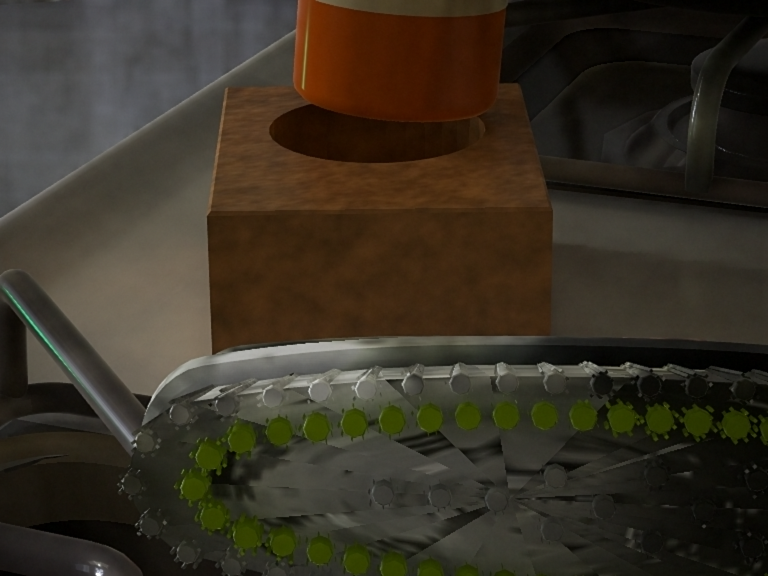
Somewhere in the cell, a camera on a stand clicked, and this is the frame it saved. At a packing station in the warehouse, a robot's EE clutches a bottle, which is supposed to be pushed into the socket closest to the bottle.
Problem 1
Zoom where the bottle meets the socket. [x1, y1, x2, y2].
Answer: [240, 0, 620, 380]
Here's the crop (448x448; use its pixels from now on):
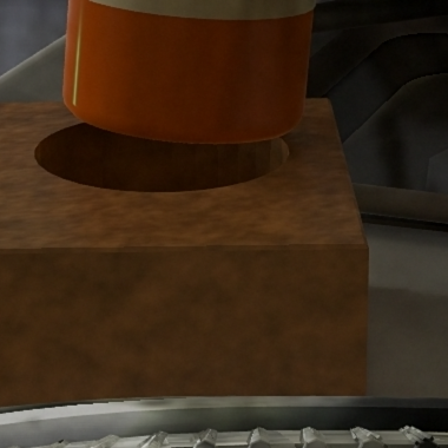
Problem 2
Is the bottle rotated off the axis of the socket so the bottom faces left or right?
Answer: Left
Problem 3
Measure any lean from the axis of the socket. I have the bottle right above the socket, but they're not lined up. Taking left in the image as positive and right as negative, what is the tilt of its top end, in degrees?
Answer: -5°
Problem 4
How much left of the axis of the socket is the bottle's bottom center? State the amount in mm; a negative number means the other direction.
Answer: -4.1
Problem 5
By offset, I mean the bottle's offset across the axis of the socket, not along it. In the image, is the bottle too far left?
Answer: No
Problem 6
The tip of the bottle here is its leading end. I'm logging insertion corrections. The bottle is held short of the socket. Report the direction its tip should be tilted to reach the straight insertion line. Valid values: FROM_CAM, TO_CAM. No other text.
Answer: FROM_CAM
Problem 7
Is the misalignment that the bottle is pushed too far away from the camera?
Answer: Yes
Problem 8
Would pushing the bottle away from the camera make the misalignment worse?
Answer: Yes
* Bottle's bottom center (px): (181, 119)
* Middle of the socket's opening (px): (161, 151)
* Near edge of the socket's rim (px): (161, 192)
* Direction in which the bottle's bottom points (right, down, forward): [-0.07, 0.95, 0.30]
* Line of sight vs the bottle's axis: 77°
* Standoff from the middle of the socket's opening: 4.0 mm
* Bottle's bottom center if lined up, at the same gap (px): (161, 131)
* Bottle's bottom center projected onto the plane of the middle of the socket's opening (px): (182, 138)
